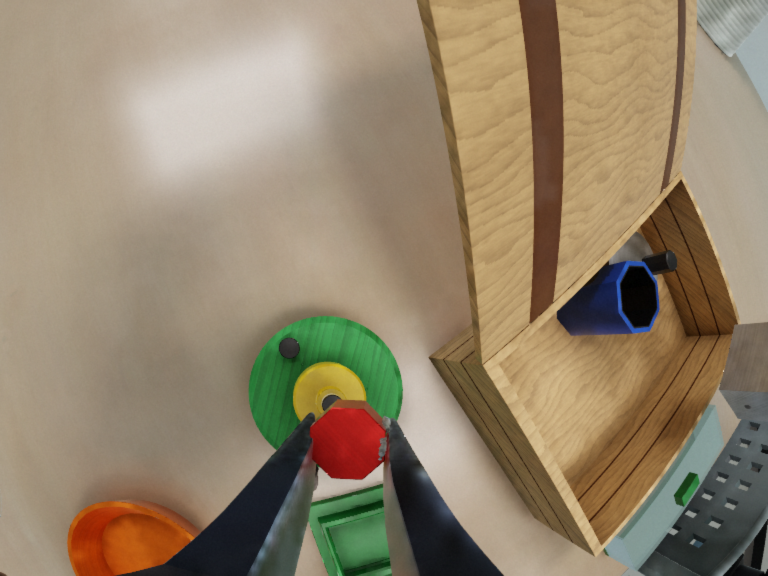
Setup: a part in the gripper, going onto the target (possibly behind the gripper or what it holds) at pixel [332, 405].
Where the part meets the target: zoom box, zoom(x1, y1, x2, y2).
zoom(300, 360, 420, 480)
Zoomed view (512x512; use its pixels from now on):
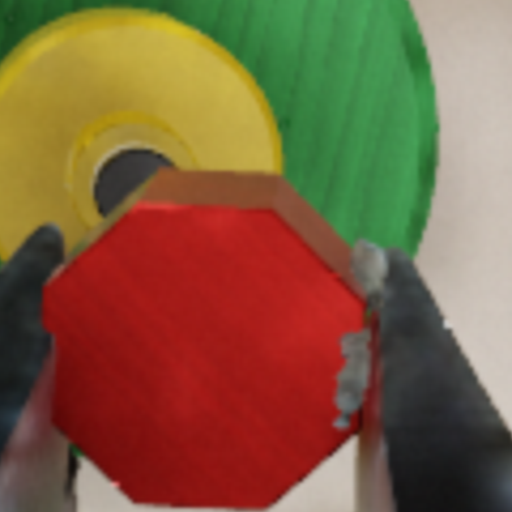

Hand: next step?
Swing the part's tail end 12 degrees right, pivoting on its leading end. Move the part 2 mm left and 3 mm toward the top of the picture. Then slide it straight on.
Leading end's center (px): [216, 306]
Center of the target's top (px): [139, 193]
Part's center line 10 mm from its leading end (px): [206, 343]
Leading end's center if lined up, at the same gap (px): [181, 271]
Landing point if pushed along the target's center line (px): [168, 223]
